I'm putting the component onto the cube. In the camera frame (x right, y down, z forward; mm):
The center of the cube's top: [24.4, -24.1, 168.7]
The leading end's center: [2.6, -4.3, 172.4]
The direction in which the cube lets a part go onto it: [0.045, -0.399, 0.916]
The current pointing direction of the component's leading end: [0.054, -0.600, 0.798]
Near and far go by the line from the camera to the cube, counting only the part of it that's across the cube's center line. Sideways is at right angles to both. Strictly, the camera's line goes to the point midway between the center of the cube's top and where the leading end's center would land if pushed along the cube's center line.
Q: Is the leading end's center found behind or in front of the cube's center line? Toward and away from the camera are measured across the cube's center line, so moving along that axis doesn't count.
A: Behind
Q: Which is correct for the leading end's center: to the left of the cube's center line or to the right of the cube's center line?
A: Left
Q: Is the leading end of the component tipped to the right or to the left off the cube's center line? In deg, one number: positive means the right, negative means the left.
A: +2
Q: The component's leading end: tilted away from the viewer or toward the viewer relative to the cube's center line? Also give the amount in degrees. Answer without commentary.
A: Toward, 13°
